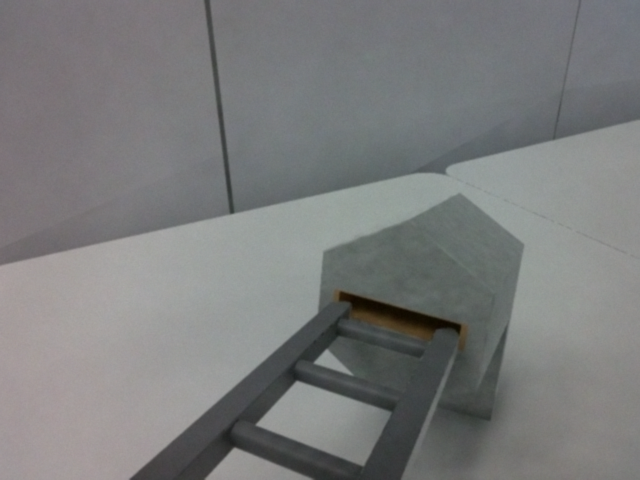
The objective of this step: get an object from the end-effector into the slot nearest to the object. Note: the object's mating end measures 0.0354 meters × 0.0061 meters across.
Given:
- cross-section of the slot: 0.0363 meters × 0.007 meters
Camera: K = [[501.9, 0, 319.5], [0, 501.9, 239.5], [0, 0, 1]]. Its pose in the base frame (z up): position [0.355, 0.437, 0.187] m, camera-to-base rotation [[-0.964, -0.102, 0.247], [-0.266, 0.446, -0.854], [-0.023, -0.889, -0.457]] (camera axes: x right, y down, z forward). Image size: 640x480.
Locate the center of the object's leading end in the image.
[397, 318]
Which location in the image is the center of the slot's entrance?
[395, 318]
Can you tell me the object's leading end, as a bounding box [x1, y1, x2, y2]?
[343, 299, 457, 338]
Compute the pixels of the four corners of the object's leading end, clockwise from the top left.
[344, 299], [457, 328], [455, 338], [343, 309]
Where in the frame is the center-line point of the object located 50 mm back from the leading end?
[324, 416]
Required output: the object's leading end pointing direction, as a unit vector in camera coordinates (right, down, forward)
[0.41, -0.23, 0.88]
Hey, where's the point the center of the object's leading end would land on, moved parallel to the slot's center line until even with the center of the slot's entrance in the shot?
[401, 314]
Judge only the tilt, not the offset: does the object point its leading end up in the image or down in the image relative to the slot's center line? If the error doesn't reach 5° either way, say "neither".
neither
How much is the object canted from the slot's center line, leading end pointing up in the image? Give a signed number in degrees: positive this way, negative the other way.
1
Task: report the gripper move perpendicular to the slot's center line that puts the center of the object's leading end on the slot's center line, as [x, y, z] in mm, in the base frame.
[1.5, 0.0, -1.5]
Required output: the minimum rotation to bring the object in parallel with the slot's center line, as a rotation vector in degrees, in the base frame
[1, 1, -4]
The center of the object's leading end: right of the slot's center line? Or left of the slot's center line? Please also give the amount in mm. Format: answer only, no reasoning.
right, 1.6 mm
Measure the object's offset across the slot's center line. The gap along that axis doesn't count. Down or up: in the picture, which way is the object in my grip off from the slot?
up
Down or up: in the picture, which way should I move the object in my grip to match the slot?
down
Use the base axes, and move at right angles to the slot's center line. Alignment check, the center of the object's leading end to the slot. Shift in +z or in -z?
-z
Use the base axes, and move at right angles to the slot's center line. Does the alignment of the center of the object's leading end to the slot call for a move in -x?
no
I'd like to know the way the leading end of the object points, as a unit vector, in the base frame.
[-0.16, -0.97, -0.21]
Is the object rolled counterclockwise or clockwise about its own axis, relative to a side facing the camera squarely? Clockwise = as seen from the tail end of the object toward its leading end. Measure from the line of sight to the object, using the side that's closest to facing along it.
counterclockwise
